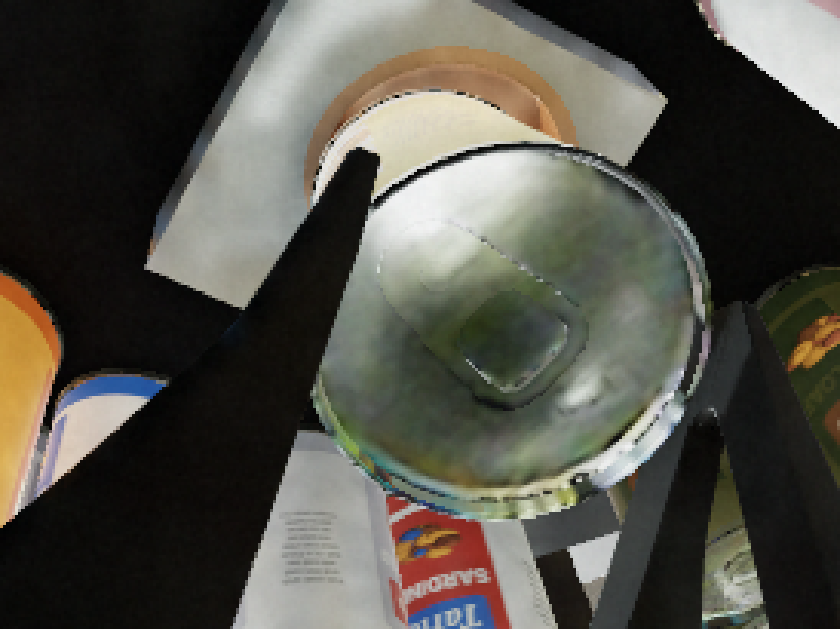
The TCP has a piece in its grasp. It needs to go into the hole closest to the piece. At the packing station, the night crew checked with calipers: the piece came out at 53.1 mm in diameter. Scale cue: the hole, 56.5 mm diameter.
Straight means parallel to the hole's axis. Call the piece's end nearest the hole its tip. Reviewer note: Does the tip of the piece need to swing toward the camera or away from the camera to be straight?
The tip needs to swing 19° toward the camera.
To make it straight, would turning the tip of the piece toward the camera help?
Yes
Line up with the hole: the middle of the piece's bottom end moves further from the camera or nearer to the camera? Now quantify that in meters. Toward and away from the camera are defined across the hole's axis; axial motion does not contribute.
nearer, 0.0004 m
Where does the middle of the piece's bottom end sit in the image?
(431, 206)
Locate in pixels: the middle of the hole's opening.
(444, 176)
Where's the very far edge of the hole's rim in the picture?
(474, 269)
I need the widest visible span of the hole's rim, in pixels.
244 px
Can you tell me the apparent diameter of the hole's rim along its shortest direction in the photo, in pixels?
208 px
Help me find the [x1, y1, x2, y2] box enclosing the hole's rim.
[321, 63, 562, 276]
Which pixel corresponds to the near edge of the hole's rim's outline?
(411, 69)
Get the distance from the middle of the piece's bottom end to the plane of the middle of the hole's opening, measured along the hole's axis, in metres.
0.0102 m
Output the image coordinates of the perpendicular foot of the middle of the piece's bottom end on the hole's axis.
(452, 198)
